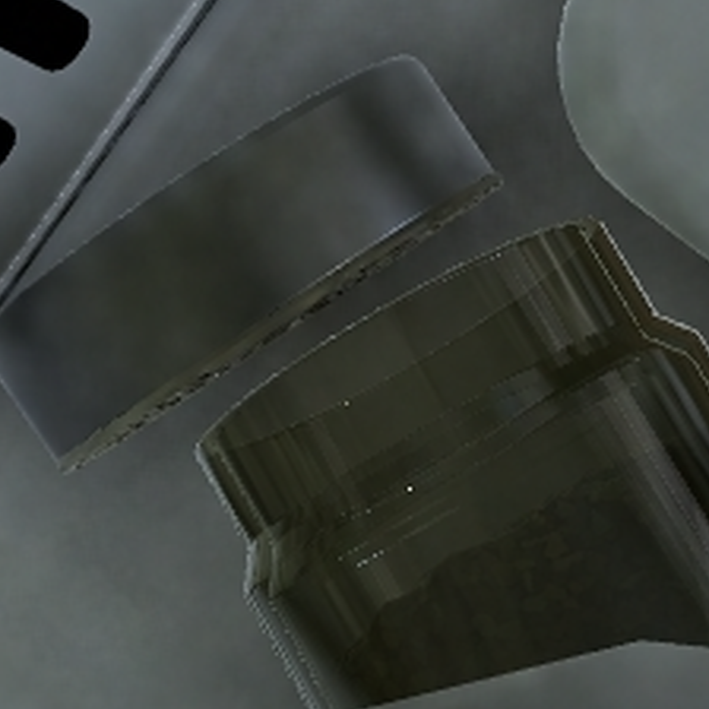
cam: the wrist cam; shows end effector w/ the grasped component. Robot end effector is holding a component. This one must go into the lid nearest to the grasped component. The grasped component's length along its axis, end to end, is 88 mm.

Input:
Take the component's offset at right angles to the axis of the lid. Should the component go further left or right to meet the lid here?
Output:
left
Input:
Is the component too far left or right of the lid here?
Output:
right
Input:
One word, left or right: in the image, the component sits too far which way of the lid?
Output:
right
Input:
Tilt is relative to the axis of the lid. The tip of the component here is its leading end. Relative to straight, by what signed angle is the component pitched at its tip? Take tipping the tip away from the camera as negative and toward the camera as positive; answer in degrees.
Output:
-9°
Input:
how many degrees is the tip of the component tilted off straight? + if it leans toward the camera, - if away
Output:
-9°
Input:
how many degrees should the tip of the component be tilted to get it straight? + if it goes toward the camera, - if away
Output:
+9°
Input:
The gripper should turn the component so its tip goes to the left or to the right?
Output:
So the tip goes to the left.
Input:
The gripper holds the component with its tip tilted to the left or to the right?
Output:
The tip is tilted to the right.
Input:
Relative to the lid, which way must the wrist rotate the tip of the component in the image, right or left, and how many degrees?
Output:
Left, 4 degrees
